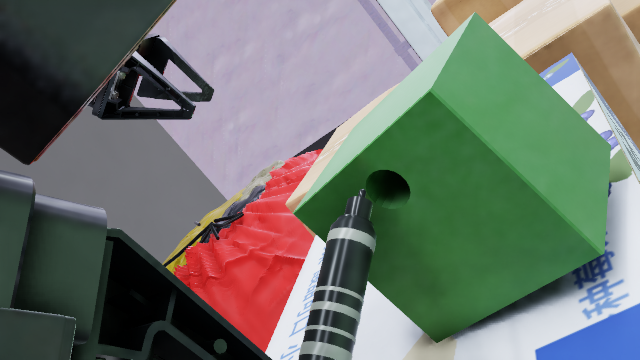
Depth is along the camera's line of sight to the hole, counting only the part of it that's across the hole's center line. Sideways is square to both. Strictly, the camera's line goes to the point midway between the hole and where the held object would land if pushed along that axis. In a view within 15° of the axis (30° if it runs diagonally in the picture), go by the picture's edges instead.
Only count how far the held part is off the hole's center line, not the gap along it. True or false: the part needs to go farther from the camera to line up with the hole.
True
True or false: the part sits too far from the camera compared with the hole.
False
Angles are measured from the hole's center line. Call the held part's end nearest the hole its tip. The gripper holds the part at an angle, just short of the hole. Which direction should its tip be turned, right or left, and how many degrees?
Right, 15 degrees
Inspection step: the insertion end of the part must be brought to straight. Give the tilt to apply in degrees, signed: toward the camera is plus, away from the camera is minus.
-22°
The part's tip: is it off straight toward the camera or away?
Toward, by 22°.
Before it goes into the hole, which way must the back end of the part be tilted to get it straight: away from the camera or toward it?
The back end must be tilted 22° toward the camera.
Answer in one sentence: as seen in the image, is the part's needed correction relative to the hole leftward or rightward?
Its needed correction is rightward.
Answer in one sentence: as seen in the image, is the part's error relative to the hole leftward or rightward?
Its error is leftward.
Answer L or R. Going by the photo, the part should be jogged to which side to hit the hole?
R
